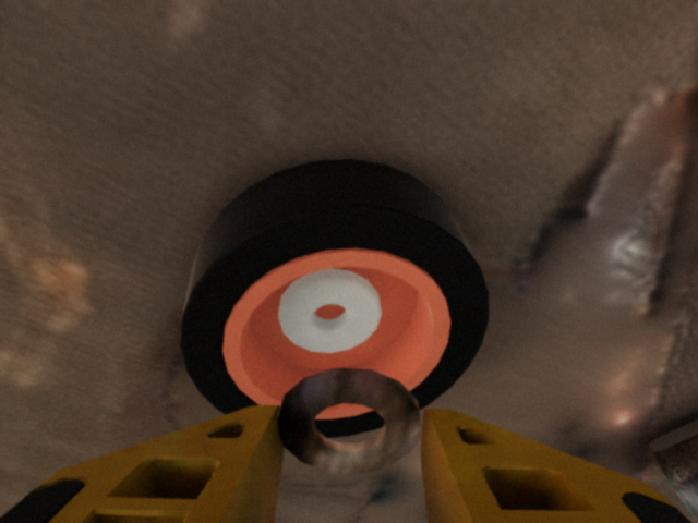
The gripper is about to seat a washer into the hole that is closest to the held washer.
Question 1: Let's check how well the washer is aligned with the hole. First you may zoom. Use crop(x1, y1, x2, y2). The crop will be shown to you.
crop(120, 153, 490, 523)
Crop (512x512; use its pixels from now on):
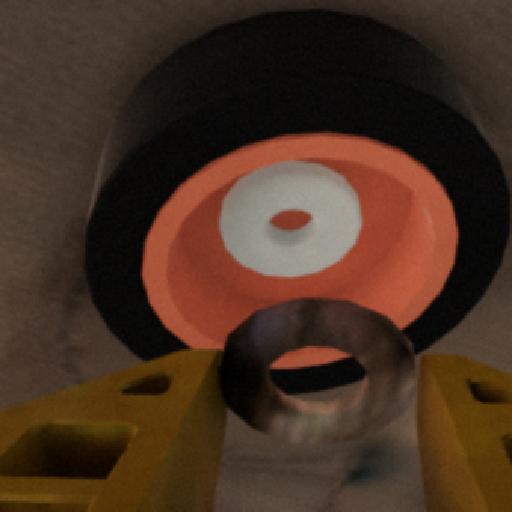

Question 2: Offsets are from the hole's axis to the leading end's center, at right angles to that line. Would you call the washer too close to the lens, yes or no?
Yes

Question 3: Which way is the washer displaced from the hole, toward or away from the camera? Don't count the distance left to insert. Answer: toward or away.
toward

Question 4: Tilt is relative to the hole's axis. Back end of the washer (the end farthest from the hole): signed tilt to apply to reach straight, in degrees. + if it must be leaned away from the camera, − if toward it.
7°

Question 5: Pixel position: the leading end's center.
(317, 369)

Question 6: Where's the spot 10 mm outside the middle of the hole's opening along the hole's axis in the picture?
(307, 318)

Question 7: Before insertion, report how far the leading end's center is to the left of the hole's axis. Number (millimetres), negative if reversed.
-1

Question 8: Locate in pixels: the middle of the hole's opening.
(301, 268)

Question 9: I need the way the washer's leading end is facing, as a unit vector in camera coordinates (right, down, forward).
[0.02, -0.53, 0.85]

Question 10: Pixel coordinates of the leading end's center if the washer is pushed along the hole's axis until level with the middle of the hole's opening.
(302, 253)
